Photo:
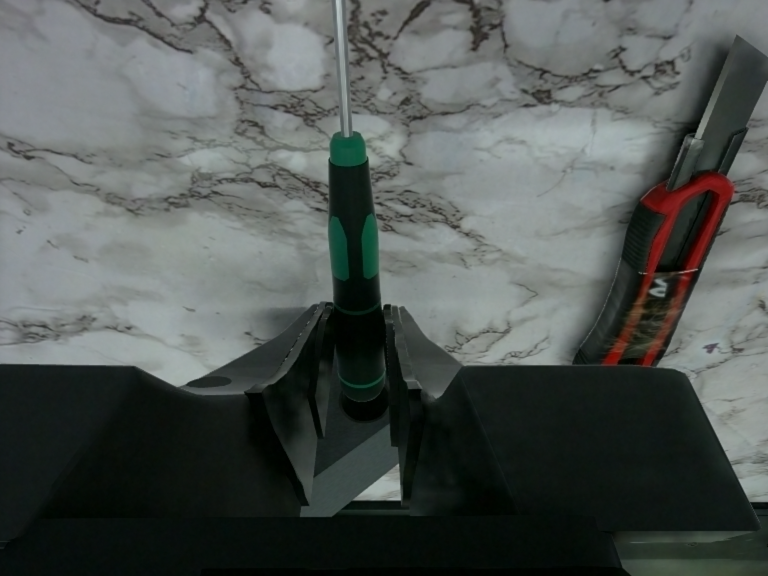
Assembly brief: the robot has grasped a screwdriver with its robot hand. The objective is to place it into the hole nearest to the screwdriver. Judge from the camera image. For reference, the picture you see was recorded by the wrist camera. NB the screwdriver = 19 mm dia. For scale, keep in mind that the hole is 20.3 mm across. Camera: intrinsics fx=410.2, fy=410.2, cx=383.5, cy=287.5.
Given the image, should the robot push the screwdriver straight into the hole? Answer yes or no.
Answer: No. Move the screwdriver 1 mm right and 2 mm closer to the camera. Then slide it straight in.
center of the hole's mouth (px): (365,399)
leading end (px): (362,386)
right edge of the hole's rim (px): (389,397)
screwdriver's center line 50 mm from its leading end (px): (356,294)
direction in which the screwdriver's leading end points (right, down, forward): [0.01, 0.77, 0.64]

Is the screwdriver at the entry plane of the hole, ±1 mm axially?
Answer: no
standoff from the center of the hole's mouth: 6 mm
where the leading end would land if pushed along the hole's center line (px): (363,395)
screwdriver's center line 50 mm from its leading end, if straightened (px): (356,295)
